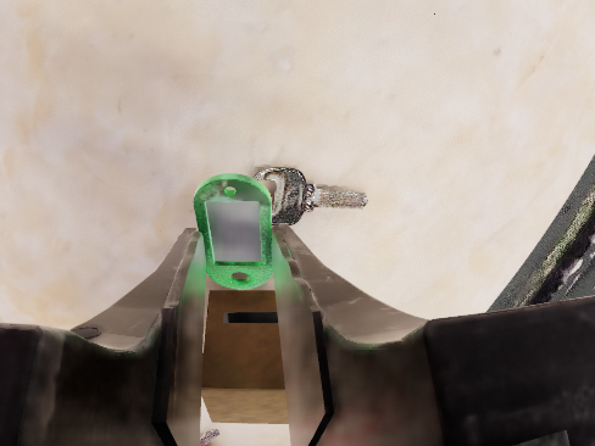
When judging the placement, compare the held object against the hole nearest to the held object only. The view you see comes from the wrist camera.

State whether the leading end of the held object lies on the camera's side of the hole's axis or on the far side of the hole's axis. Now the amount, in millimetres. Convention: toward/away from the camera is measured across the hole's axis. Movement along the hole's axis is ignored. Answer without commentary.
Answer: far side, 3.6 mm
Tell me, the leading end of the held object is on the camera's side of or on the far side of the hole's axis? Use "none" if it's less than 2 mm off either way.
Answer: far side
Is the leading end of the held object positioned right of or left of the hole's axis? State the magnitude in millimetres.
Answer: left, 5.7 mm
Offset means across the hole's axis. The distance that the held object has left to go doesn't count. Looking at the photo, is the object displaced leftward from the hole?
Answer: Yes
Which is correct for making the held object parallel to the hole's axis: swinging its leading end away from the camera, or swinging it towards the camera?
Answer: away
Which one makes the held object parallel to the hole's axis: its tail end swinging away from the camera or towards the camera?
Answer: towards
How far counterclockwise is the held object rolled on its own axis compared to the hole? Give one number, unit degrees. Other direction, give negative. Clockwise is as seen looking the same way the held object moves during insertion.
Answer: -1
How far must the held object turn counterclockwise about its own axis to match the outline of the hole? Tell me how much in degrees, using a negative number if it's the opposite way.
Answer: +1
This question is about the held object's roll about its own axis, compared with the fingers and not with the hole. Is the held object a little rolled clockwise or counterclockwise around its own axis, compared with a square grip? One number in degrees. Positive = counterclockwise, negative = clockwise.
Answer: -7
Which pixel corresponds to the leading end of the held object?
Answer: (240, 287)
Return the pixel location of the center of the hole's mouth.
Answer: (260, 317)
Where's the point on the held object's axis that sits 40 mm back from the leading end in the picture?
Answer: (231, 200)
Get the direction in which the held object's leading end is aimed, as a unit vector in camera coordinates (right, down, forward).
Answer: [0.11, 0.76, 0.64]
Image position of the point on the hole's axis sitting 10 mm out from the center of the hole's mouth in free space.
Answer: (259, 303)
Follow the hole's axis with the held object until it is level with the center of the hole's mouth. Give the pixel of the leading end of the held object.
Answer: (243, 310)
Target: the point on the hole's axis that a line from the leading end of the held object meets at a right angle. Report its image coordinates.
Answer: (258, 294)
